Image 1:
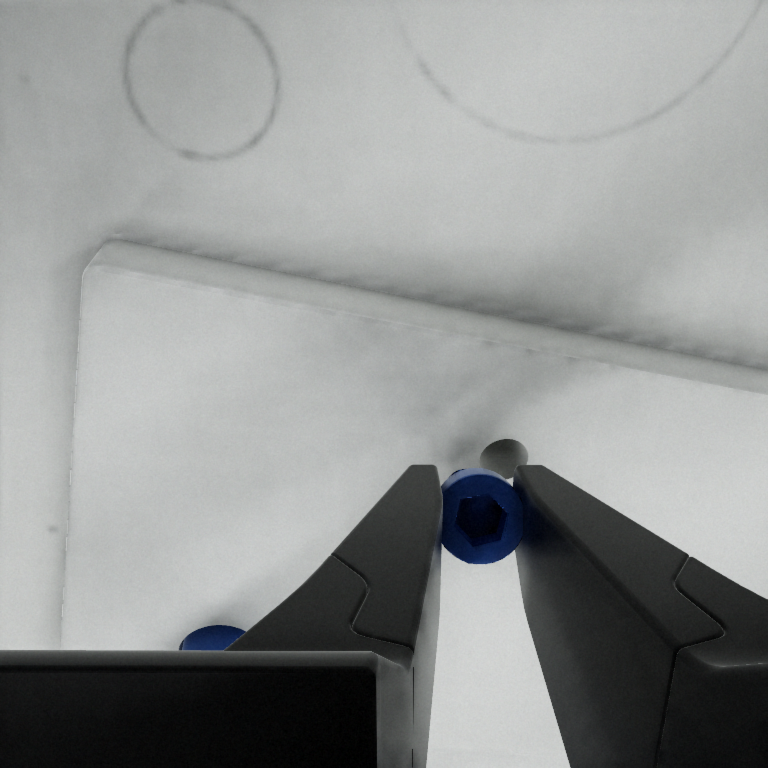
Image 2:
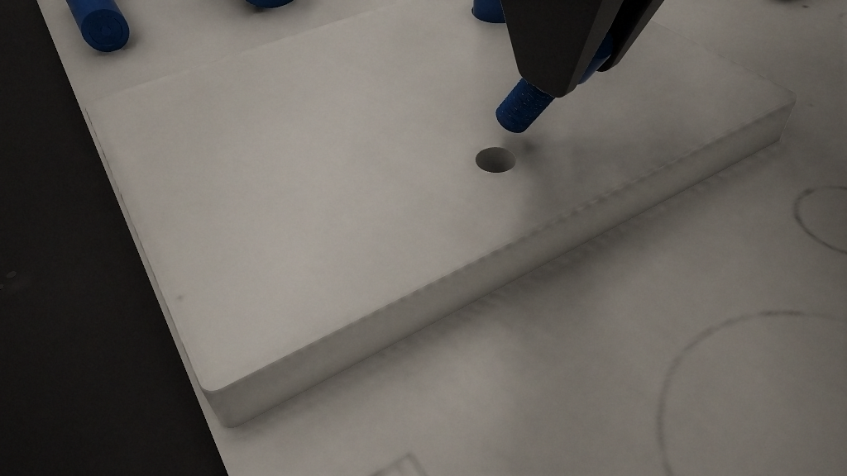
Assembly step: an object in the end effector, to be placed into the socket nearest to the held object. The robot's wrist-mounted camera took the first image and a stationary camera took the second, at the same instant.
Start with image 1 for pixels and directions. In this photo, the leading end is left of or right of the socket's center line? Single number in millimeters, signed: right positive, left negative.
-8

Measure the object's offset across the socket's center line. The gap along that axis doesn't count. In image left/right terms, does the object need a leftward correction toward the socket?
No

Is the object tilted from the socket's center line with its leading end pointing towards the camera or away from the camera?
Away

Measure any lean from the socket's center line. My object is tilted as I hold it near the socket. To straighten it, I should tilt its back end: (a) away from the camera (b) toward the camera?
a
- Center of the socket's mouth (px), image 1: (503, 460)
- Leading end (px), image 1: (466, 491)
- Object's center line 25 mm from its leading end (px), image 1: (478, 514)
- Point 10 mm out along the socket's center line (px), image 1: (517, 493)
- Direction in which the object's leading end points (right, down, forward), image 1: [0.04, 0.01, 1.00]
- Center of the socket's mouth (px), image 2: (495, 159)
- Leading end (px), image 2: (511, 119)
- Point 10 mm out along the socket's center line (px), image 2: (497, 122)
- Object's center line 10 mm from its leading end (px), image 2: (534, 92)
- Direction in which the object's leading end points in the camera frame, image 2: [-0.39, 0.43, 0.81]
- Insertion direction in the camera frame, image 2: [0.05, 0.70, 0.71]
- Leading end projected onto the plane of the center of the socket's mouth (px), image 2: (510, 139)
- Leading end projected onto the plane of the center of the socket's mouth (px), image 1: (460, 472)

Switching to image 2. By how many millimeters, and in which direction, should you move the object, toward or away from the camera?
8 mm toward the camera

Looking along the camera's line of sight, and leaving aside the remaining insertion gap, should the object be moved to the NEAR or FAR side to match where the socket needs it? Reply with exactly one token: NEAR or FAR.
NEAR

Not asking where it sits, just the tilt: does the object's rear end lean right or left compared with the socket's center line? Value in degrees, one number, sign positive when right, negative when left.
28

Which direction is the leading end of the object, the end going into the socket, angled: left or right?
left
